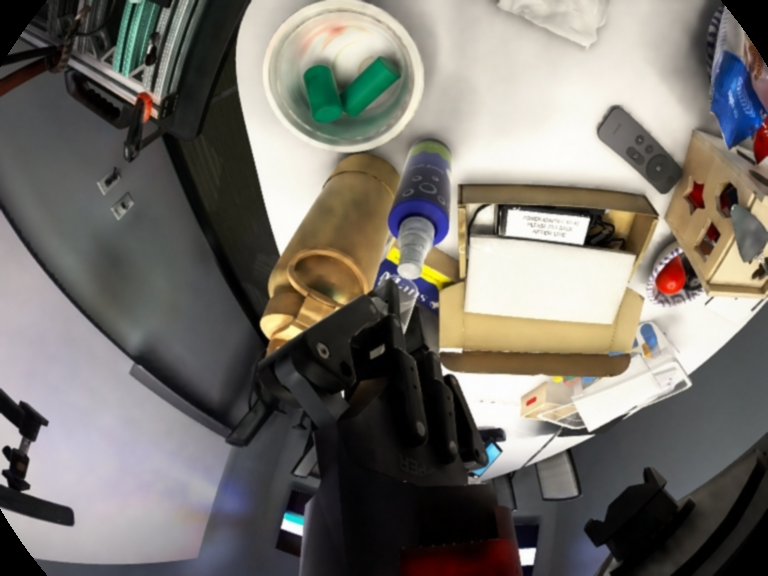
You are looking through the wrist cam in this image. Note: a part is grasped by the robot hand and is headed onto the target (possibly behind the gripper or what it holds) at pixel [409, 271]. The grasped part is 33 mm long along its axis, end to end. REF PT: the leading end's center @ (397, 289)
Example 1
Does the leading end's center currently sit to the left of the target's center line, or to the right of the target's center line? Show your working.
Leading end at (397, 289), target at (409, 271)
Gap along the axis ≈ 17.1 mm
Pushed straight on, it lands at (401, 271)
Its miss has a component of 7.3 px left
Scale that way ≈ 1.42 px/mm
Offset = 7.3 / 1.42 = 5.1 mm
Answer: left
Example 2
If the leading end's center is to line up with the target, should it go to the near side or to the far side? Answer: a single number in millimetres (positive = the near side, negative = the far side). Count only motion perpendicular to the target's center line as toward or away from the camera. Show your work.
Leading end at (397, 289), target at (409, 271)
Gap along the axis ≈ 17.1 mm
Pushed straight on, it lands at (401, 271)
Its miss has a component of 1.5 px to the far side
Scale that way ≈ 0.96 px/mm
Offset = 1.5 / 0.96 = 1.6 mm
Answer: 1.6
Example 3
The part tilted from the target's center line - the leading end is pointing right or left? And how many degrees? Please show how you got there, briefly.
Leading end at (397, 289)
10 mm back along its center line: (395, 300)
If it were straight, that would be at (395, 301)
The difference has a component of 0.3 px left
At about 1.54 px/mm, that's 0.3 / 1.54 = 0.2 mm
Its rear end leans asin(0.2 / 10) = 1° that way, so its leading end points right
Answer: 1° right
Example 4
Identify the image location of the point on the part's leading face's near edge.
(400, 275)
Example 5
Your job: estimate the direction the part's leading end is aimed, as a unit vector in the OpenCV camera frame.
[0.21, -0.70, 0.68]
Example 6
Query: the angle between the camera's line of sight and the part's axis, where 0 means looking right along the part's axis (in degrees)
47
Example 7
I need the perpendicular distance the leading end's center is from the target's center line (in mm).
5.4
